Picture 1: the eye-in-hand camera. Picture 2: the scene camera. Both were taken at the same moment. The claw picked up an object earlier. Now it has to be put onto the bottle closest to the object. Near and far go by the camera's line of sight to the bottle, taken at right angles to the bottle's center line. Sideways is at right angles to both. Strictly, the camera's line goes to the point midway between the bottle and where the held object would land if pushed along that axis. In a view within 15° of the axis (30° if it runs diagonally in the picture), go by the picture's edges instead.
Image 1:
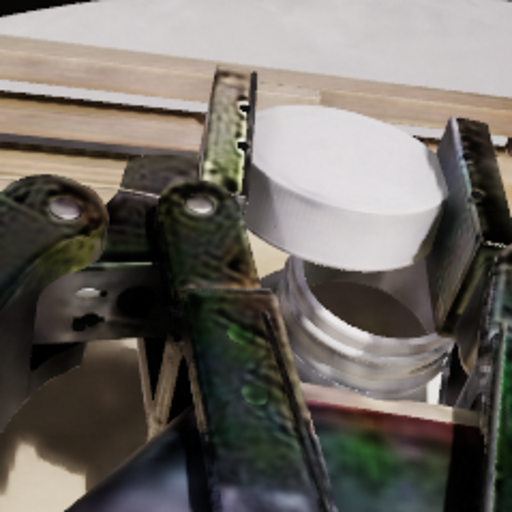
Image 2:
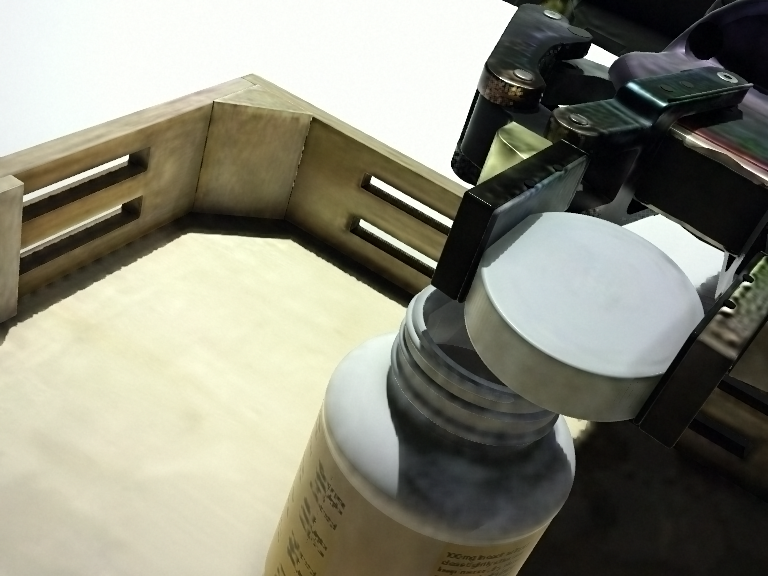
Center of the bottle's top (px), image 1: (381, 275)
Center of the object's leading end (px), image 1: (330, 210)
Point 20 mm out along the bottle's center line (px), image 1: (412, 196)
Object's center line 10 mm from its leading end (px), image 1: (343, 162)
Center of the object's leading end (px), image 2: (571, 331)
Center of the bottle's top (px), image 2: (497, 333)
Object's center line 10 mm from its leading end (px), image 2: (590, 293)
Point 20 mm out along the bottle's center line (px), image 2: (537, 252)
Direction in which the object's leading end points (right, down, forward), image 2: [-0.17, 0.69, 0.70]
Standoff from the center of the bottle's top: 1.15 cm
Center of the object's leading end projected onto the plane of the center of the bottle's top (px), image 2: (546, 376)
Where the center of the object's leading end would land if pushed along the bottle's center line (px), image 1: (315, 254)
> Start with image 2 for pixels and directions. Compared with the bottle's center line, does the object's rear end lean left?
Yes
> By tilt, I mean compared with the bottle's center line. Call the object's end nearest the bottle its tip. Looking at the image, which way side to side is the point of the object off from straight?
Right
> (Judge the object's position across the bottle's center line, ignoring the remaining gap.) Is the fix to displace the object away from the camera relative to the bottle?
Yes
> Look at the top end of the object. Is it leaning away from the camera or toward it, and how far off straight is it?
Toward the camera, 11 degrees
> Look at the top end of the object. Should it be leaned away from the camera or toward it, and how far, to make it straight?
Away from the camera, 11 degrees
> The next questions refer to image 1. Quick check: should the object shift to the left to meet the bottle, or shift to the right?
It should shift to the right.
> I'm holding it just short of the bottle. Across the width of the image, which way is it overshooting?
To the left.
